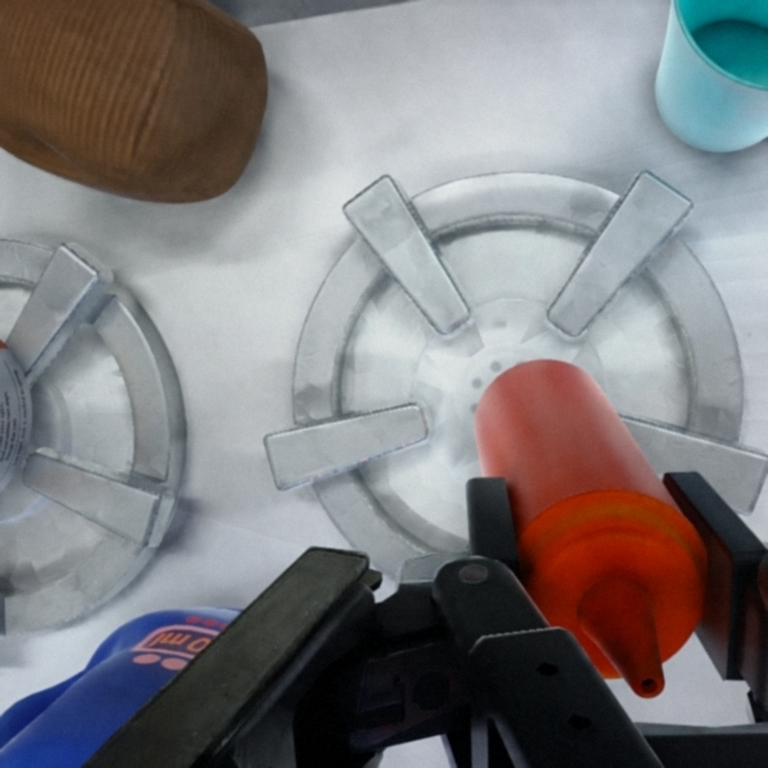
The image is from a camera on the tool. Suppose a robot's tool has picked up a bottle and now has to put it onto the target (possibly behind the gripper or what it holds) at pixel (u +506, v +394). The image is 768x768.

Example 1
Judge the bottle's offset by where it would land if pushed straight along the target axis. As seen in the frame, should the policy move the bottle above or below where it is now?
Above

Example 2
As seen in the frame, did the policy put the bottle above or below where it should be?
Below

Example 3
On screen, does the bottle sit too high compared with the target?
No

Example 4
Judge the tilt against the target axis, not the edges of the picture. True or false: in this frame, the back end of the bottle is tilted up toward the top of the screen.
False

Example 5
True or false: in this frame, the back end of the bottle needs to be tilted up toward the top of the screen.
True

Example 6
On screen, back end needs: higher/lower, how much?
Higher, 16°

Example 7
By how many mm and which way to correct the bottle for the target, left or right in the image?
10 mm left

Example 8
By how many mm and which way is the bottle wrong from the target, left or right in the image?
10 mm right

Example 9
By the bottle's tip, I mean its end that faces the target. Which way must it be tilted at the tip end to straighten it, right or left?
right
